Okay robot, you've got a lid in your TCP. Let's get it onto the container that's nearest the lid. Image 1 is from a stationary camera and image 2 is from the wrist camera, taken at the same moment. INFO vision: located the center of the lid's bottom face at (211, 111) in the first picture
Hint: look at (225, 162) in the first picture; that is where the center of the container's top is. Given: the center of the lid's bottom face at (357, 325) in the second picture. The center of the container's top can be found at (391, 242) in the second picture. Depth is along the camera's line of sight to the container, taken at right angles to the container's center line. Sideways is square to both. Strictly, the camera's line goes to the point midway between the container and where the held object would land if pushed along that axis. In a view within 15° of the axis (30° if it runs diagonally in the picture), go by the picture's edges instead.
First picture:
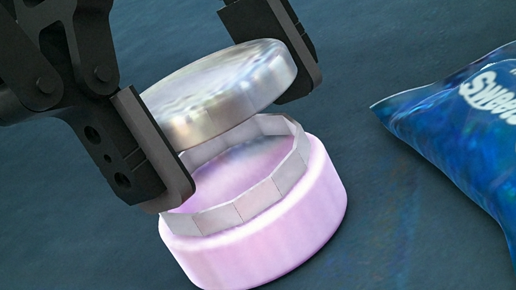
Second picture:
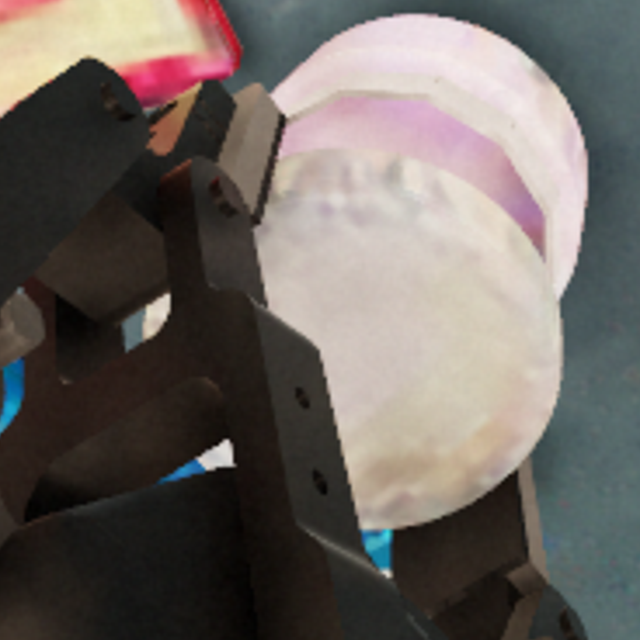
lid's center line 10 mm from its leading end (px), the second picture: (347, 368)
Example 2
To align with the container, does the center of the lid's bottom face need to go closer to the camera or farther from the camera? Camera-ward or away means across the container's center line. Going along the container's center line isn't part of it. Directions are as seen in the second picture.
closer
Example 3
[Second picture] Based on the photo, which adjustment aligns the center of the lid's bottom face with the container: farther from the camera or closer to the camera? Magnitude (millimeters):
4.1 mm closer
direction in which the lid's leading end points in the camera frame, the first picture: [0.44, 0.85, 0.29]
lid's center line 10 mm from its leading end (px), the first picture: (196, 84)
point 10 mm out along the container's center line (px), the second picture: (375, 274)
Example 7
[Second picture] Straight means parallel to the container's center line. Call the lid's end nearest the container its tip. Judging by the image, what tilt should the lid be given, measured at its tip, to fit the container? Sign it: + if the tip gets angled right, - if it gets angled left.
9°
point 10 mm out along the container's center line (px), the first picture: (210, 137)
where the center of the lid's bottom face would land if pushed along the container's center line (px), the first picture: (236, 156)
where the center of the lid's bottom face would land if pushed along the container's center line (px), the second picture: (388, 265)
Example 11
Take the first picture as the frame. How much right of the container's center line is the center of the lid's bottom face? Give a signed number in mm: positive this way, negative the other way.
4.2
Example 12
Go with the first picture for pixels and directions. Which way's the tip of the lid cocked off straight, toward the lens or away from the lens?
Toward
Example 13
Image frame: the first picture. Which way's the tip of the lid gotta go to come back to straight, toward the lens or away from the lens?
Away
